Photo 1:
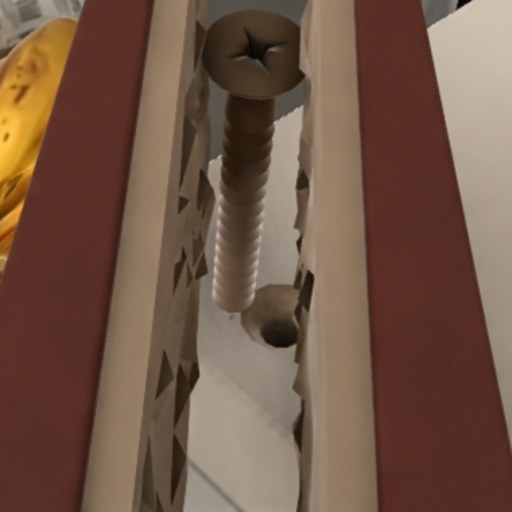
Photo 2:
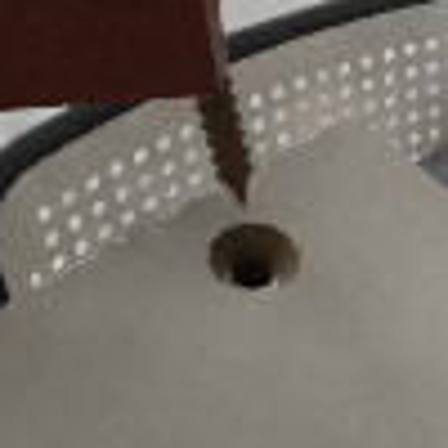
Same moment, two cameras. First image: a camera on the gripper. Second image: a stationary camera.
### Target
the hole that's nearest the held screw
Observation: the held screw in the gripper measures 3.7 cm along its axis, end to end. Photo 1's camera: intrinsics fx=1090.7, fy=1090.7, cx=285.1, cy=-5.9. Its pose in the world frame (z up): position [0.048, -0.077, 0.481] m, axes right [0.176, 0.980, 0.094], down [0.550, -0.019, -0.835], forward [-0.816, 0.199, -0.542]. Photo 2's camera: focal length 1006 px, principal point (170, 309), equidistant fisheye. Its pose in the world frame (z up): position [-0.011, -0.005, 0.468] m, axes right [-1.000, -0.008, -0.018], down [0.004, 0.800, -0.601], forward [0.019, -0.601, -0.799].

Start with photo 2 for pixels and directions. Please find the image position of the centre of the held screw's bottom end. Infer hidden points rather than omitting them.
(244, 208)

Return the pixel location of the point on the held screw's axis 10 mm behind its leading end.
(220, 120)

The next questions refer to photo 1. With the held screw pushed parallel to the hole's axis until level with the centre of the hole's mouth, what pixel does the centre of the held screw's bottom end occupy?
(230, 326)

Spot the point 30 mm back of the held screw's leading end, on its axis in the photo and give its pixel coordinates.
(250, 112)

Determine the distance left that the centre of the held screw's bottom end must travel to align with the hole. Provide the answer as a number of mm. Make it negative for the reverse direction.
-4.5

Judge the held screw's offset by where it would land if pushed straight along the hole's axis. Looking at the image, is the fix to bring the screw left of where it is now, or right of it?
The fix is to bring it right.

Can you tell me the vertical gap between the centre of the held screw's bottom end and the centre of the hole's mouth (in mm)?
0.7 mm

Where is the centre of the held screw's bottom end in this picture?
(230, 321)

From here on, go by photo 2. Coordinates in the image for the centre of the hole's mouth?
(253, 257)

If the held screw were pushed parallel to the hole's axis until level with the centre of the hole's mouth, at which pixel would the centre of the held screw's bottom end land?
(244, 214)

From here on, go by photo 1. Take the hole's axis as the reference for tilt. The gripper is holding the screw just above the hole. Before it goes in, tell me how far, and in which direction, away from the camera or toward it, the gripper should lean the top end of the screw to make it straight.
13 degrees, away from the camera

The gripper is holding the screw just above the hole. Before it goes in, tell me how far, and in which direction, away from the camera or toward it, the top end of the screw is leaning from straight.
13 degrees, toward the camera

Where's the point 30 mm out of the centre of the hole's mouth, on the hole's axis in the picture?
(319, 47)

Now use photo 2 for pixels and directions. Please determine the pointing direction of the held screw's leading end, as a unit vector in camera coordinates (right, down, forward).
[0.24, 0.62, 0.75]

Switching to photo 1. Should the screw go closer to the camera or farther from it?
Farther

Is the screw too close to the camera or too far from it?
Too close

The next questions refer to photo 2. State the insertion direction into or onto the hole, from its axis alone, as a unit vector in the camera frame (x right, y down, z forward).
[0.02, 0.60, 0.80]

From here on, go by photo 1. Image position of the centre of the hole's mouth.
(282, 316)
